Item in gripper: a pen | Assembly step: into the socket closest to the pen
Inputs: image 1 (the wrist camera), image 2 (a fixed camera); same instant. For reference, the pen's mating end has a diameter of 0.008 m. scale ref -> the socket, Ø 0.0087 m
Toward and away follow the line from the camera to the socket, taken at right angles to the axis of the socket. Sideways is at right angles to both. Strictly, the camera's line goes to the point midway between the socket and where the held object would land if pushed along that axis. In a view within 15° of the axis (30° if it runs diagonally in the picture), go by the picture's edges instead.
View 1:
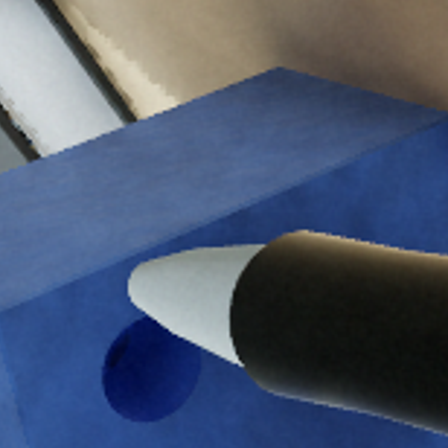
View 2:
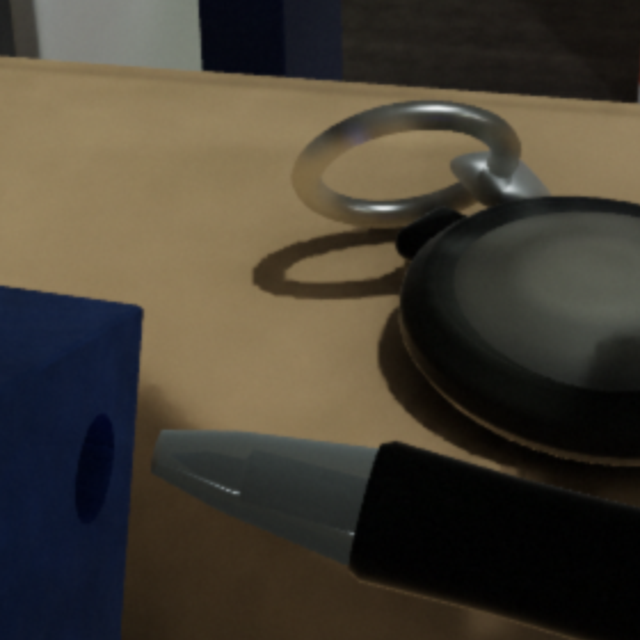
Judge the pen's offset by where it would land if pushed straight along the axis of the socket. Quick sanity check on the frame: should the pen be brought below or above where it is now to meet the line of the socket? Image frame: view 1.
Below

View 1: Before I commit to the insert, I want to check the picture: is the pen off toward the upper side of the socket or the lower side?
It's off toward the upper side in the picture.

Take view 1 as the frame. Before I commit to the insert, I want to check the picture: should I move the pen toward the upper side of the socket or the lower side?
Move it toward the lower side in the picture.

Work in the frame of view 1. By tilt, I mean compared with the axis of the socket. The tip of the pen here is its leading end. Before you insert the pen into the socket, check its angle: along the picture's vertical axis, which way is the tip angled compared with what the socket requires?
Down

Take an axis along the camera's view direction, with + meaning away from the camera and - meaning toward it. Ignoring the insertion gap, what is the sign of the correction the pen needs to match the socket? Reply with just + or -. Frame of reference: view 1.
+

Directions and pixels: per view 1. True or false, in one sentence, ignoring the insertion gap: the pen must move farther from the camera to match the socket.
True, it must move farther from the camera.
